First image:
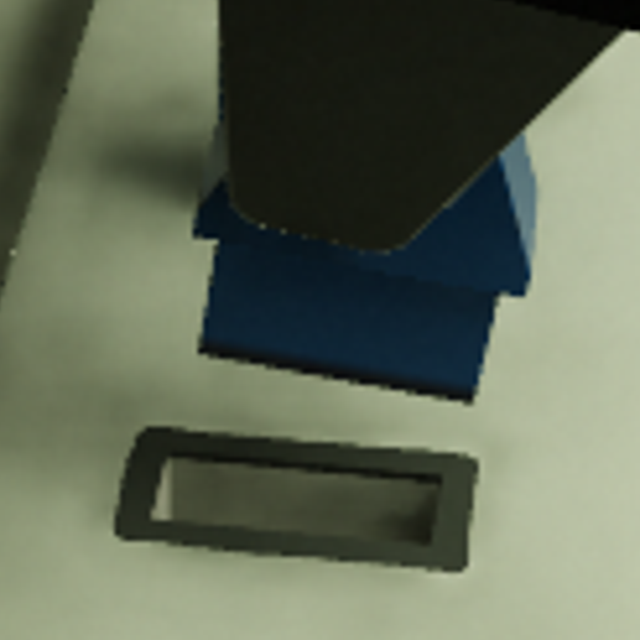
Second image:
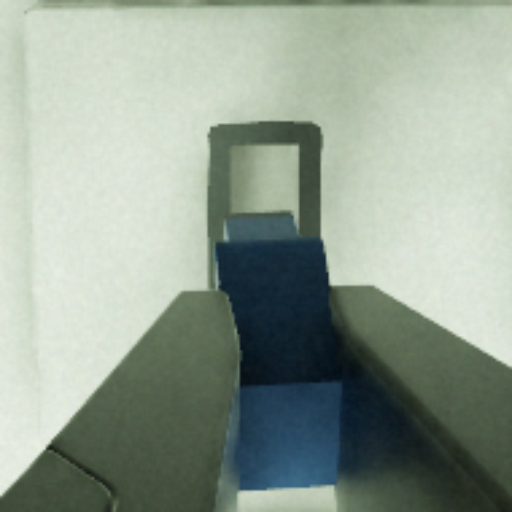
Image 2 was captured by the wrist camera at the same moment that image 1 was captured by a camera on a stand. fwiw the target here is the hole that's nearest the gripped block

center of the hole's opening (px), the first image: (297, 497)
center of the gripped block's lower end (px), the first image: (340, 349)
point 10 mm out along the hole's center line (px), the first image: (298, 383)
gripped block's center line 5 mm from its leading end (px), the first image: (352, 289)
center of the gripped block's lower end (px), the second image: (258, 299)
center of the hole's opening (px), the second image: (264, 232)
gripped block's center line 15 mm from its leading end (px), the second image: (274, 373)
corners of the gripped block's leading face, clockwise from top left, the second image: (223, 213), (292, 210), (292, 380), (227, 383)
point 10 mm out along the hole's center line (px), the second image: (272, 257)
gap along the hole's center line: 14.6 mm
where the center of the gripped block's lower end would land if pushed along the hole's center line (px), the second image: (248, 259)
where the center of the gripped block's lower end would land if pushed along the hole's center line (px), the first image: (336, 517)
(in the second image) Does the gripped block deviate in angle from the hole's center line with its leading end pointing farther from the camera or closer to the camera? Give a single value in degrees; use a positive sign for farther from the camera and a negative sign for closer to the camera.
-7.8
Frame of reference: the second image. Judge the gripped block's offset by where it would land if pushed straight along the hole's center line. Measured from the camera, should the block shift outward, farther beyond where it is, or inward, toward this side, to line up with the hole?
Inward
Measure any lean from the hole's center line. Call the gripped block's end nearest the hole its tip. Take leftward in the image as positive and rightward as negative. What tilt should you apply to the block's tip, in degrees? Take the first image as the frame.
-7.9°
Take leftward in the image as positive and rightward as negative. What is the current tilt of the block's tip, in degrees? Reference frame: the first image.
7.9°
